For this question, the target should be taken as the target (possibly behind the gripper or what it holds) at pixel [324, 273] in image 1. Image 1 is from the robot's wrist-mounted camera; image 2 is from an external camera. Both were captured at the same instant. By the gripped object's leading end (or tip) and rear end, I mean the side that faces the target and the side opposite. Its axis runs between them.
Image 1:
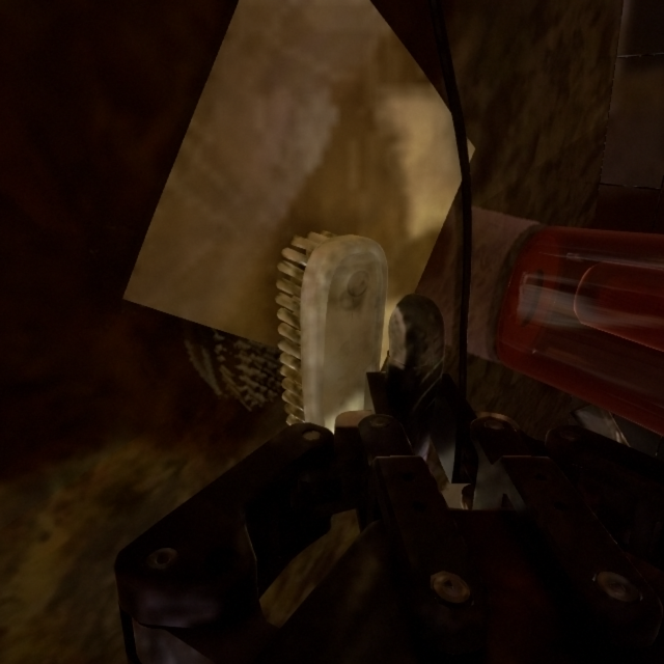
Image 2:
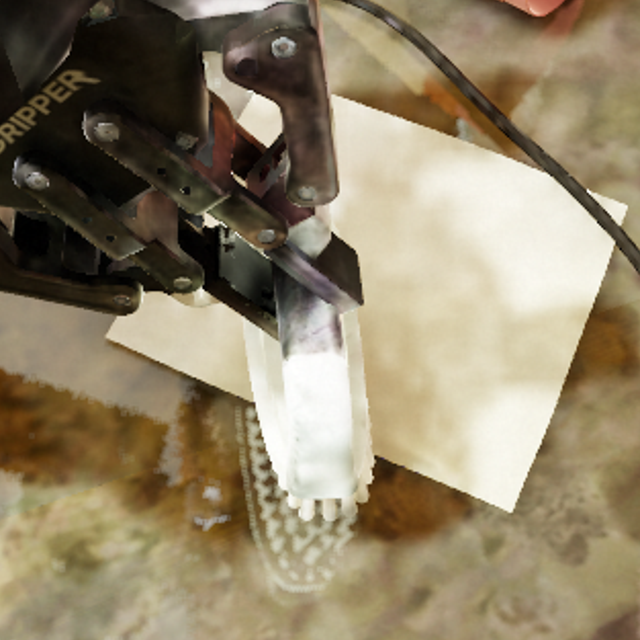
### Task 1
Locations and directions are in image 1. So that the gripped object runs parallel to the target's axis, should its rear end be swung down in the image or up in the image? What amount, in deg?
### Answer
0°
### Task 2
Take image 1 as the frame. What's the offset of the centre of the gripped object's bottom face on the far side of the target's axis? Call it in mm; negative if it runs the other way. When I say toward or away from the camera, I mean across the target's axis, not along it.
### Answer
-3.6
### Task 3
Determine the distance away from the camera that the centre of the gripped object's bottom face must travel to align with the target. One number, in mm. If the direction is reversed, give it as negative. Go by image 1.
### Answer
3.6
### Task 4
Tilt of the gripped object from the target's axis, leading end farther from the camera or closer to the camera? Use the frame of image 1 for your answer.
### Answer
farther
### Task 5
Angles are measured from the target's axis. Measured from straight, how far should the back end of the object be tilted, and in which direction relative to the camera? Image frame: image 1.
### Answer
2°, away from the camera
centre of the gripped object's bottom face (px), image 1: (312, 347)
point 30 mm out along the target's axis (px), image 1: (370, 290)
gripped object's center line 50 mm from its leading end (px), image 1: (397, 392)
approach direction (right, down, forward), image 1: [-0.67, -0.31, 0.67]
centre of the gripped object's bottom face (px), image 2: (309, 382)
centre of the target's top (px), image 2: (352, 337)
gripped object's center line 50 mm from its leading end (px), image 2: (316, 300)
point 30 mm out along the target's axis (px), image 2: (361, 291)
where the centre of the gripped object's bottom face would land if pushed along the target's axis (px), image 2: (306, 404)
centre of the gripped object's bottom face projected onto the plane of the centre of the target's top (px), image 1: (291, 336)
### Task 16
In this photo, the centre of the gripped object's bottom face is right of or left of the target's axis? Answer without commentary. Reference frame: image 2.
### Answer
left
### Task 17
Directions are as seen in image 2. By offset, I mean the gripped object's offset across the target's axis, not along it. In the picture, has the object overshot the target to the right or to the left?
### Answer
It has overshot to the left.
